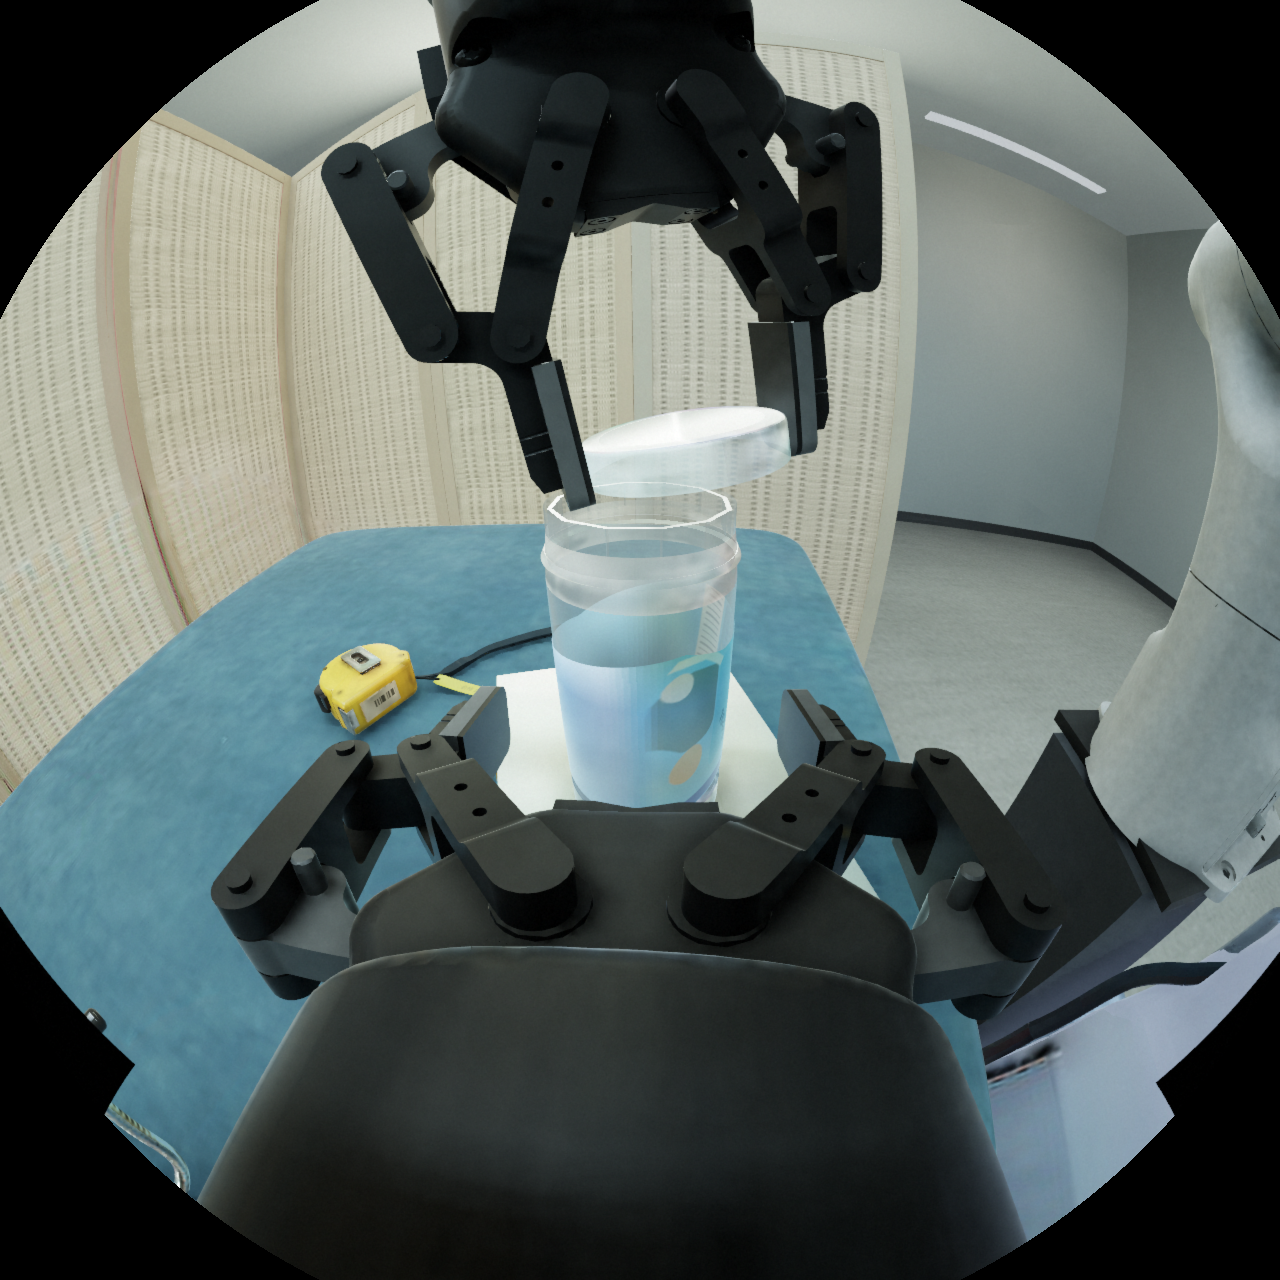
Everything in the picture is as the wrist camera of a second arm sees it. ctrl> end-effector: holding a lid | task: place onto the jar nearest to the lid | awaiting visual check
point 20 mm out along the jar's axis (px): (637, 427)
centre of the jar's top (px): (639, 500)
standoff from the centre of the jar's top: 9.7 mm
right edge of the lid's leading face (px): (788, 450)
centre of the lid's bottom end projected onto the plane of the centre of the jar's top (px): (687, 497)
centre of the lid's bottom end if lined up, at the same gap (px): (638, 465)
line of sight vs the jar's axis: 75 degrees
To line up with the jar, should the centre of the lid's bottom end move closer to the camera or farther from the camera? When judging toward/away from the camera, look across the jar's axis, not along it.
closer
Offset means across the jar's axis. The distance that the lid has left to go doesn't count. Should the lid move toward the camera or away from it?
toward
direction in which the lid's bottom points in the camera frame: [0.19, 0.82, 0.55]
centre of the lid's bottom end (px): (688, 462)
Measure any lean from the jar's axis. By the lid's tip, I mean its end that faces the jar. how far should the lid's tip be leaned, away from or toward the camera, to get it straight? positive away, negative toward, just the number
-3°
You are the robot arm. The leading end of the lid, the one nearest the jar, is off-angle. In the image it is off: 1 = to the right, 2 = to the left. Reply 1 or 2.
1
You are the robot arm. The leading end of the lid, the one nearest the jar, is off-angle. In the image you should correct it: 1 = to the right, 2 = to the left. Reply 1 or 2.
2
